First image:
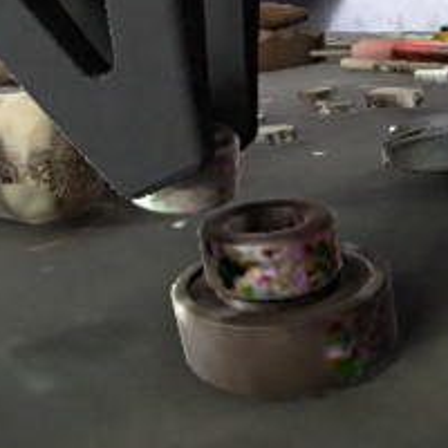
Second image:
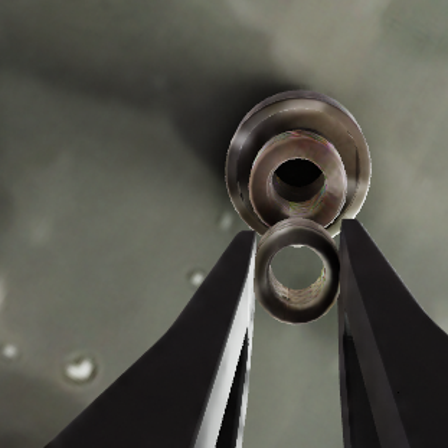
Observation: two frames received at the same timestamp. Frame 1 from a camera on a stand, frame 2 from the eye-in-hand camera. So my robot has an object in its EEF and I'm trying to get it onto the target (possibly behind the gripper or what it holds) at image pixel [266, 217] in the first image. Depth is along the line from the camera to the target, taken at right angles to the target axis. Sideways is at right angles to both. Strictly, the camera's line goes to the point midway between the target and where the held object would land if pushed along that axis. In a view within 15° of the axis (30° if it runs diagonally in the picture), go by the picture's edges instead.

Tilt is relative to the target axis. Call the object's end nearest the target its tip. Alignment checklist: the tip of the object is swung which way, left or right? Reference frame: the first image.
left
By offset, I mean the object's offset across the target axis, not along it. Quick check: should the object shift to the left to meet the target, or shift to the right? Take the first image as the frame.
It should shift to the right.
